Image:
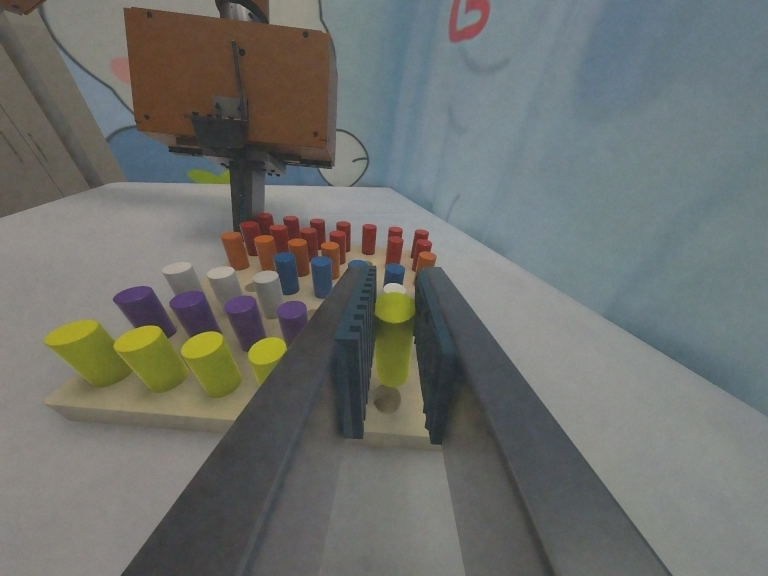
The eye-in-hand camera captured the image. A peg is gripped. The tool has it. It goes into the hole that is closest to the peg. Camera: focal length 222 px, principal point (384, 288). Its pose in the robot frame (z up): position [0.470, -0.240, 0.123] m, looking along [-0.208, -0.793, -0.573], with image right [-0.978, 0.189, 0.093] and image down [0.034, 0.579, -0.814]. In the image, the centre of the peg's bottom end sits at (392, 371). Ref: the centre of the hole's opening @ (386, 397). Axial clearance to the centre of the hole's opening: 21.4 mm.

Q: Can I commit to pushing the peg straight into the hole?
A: Not yet. Tilt the peg's back end 4.8 deg right and 5.7 deg farther from the camera, pivoting on its bottom. Then slide it straight in.
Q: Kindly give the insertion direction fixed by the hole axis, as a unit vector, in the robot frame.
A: [0.00, 0.00, -1.00]
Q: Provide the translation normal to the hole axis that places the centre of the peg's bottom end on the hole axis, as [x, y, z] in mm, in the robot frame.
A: [0.4, 0.1, 0.0]
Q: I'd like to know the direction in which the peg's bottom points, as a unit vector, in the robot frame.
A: [-0.12, -0.06, -0.99]
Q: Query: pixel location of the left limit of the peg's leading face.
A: (376, 368)
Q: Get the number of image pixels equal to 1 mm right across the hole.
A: 2.0
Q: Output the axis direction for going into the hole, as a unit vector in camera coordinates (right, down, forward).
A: [-0.09, 0.81, 0.57]
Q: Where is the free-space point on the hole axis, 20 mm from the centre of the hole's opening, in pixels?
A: (391, 373)
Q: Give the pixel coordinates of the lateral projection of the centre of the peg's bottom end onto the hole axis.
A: (391, 371)
